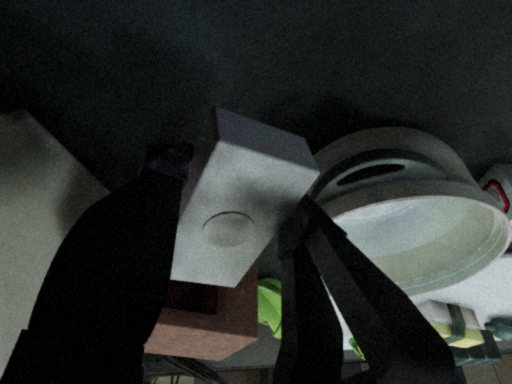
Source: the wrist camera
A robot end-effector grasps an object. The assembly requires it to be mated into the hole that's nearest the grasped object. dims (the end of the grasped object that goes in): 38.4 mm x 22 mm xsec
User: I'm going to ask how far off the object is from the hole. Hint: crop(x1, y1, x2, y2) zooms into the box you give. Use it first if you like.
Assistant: crop(10, 40, 310, 340)
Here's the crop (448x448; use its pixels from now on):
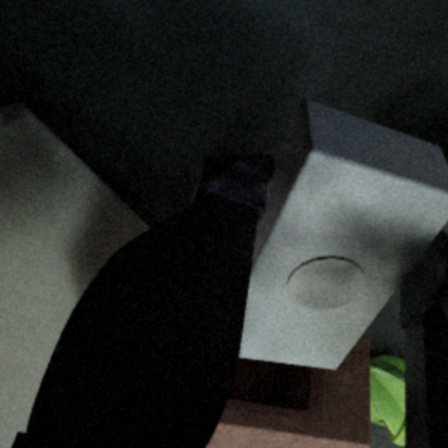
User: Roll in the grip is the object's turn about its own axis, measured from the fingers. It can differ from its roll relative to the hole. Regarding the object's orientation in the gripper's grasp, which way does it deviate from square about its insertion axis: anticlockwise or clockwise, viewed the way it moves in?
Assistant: Anticlockwise
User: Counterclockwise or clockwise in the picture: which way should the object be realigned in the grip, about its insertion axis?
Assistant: clockwise
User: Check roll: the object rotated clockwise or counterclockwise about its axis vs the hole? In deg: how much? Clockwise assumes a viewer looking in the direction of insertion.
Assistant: 4.1° counterclockwise
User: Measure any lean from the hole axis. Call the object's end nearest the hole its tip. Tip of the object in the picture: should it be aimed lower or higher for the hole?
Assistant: higher
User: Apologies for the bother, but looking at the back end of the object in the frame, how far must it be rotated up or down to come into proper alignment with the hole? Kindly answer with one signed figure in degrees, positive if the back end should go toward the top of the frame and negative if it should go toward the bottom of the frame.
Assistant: -11.1°
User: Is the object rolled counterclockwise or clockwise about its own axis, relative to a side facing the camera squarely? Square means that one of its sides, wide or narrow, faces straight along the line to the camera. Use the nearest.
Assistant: counterclockwise
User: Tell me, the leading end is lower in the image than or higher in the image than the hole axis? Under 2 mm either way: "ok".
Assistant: higher
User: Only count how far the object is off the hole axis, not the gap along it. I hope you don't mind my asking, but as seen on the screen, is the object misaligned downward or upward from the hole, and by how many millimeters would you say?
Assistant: Upward, 3.5 mm
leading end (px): (275,332)
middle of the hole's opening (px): (252,363)
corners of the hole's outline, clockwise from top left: (195,315), (313,341), (309,412), (178,390)
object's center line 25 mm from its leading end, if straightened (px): (306,293)
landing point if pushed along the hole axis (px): (257,354)
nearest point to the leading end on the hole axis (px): (269,342)
